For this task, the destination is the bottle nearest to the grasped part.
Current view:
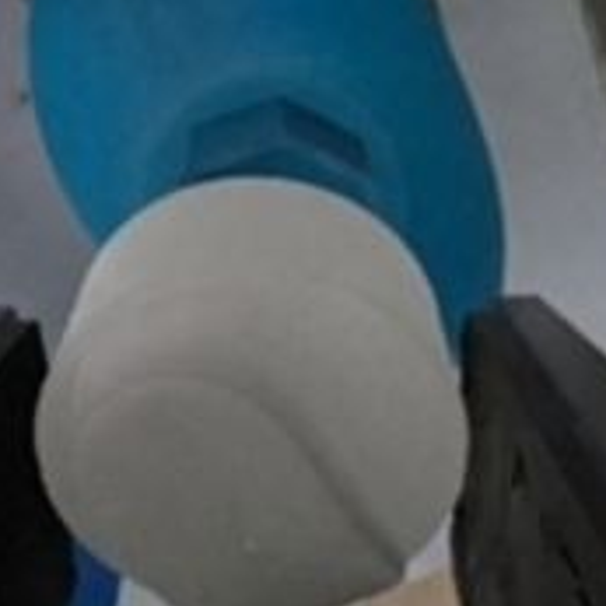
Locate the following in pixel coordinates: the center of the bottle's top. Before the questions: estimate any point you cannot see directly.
[274, 259]
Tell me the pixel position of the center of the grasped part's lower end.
[259, 355]
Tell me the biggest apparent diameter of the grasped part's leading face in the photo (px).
365 px
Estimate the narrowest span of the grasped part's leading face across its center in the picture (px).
314 px
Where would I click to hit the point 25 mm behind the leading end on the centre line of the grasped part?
[249, 551]
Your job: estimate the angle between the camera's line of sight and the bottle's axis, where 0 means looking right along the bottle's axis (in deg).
24 deg
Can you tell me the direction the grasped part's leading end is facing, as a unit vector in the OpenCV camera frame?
[-0.01, -0.67, 0.75]
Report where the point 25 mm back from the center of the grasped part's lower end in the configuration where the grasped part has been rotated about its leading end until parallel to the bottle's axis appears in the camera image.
[262, 541]
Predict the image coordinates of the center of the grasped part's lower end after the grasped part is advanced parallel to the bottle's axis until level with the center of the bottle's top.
[257, 240]
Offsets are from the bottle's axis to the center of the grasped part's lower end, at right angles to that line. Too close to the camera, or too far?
Too close.
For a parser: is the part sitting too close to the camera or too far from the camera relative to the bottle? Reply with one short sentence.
It is too close to the camera.
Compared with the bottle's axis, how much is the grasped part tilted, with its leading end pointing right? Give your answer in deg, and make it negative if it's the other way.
2
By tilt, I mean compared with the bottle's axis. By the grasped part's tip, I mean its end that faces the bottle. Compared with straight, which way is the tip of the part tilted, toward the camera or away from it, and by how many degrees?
Toward the camera, 2°
